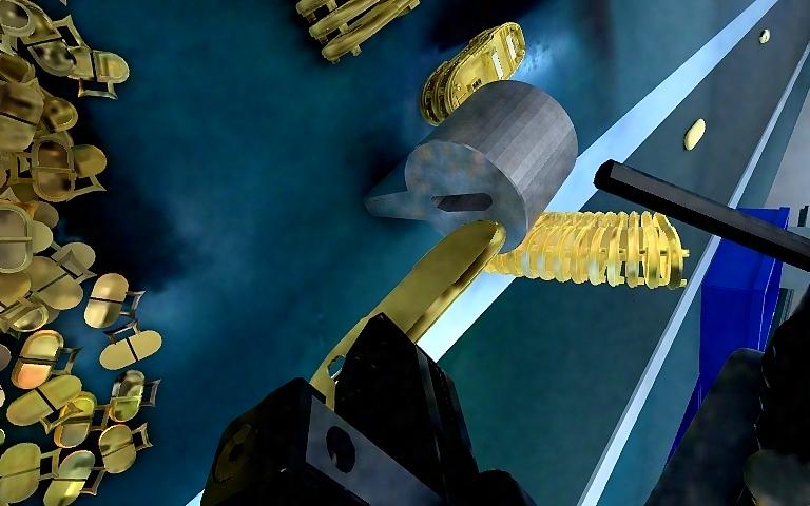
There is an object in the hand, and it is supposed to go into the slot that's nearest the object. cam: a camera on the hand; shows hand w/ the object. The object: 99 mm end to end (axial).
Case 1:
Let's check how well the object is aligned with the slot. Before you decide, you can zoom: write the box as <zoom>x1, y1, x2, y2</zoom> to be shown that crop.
<zoom>300, 60, 740, 500</zoom>
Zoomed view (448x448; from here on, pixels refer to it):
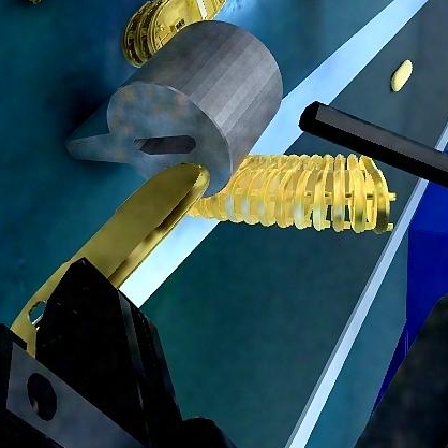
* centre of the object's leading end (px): (195, 166)
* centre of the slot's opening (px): (163, 145)
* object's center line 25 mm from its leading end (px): (155, 208)
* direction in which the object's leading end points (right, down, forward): [0.68, -0.68, 0.27]
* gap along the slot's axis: 2.8 mm
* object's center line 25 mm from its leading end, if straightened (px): (162, 207)
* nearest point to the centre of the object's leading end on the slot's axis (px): (160, 149)
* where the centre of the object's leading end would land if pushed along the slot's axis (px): (198, 161)

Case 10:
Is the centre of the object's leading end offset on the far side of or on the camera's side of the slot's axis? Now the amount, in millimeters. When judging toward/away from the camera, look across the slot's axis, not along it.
6.1 mm to the camera's side

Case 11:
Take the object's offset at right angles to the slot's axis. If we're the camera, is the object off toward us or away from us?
toward us

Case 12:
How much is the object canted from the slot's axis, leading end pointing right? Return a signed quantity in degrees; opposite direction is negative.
4.2

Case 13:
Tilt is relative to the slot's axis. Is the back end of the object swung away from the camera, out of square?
Yes

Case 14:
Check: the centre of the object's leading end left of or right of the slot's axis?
right
